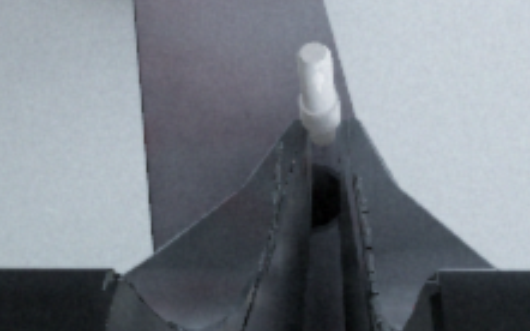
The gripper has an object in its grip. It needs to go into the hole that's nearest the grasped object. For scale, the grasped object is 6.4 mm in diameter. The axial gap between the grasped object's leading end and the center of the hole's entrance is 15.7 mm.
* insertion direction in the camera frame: [0.05, 0.66, 0.75]
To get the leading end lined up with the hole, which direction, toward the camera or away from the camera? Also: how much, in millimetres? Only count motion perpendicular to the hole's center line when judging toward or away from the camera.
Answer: 2.5 mm toward
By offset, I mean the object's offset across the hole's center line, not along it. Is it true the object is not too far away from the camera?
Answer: No
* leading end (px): (322, 134)
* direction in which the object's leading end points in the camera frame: [0.05, 0.65, 0.76]
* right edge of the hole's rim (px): (344, 193)
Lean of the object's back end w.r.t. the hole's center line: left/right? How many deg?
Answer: 0°
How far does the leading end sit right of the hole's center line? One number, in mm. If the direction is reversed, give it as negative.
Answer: 3.3
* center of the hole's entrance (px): (312, 197)
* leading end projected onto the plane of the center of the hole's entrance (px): (328, 182)
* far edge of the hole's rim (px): (308, 169)
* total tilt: 0°
